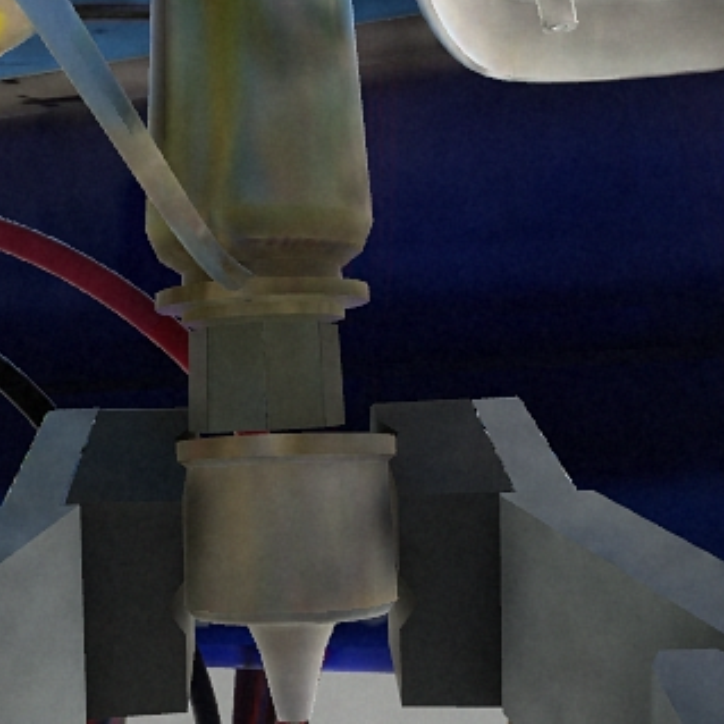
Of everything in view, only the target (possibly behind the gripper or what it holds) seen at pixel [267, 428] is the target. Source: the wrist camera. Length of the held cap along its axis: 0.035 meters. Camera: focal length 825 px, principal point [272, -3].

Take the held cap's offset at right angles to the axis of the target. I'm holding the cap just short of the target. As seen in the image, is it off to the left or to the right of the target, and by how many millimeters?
To the right, 1.6 mm

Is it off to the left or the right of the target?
right

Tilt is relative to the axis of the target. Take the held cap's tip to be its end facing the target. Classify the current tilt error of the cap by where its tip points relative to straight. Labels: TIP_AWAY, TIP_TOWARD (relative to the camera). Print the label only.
TIP_AWAY

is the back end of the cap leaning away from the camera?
no

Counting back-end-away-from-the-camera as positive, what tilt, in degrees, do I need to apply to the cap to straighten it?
5 degrees
